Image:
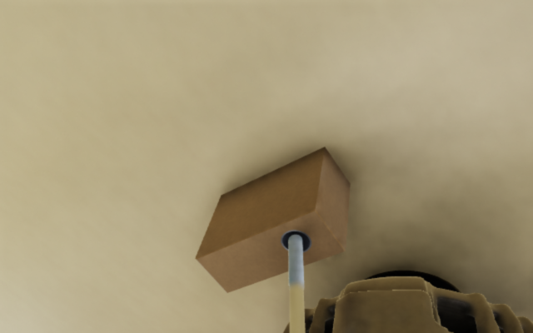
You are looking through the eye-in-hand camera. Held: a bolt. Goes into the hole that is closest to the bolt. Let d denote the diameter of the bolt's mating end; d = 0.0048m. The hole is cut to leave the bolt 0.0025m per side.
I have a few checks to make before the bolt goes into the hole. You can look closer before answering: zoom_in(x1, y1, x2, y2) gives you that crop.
zoom_in(250, 210, 350, 310)
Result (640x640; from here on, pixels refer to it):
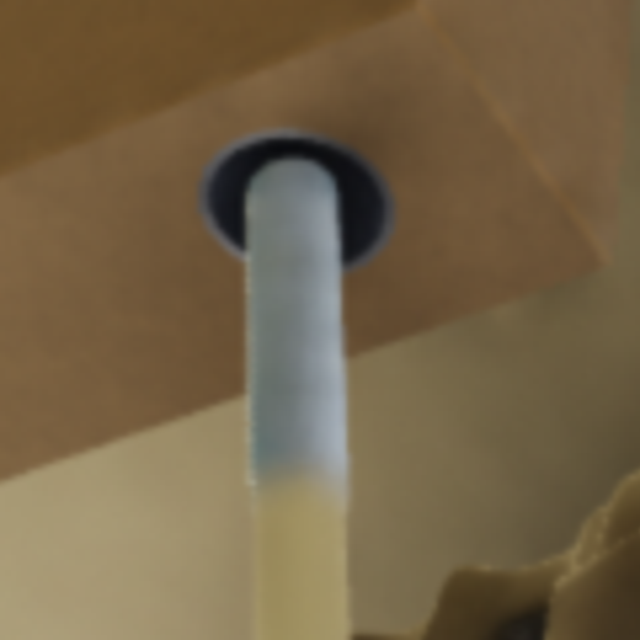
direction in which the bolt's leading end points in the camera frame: [0.04, -0.49, 0.87]
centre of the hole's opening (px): (296, 205)
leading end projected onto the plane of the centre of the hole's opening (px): (294, 176)
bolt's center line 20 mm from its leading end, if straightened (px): (239, 460)
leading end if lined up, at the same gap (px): (294, 215)
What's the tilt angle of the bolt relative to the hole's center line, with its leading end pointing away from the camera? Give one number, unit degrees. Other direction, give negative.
6
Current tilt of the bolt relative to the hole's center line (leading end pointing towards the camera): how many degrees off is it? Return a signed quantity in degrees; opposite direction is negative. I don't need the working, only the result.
-6
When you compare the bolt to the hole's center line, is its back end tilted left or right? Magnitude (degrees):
7 degrees right
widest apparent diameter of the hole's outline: 180 px
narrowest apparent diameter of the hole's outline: 131 px
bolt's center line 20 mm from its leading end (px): (297, 440)
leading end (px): (292, 185)
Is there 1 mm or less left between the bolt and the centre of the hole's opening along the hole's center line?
yes
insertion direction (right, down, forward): [0.18, -0.56, 0.81]
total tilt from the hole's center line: 9 degrees
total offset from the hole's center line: 2.1 mm
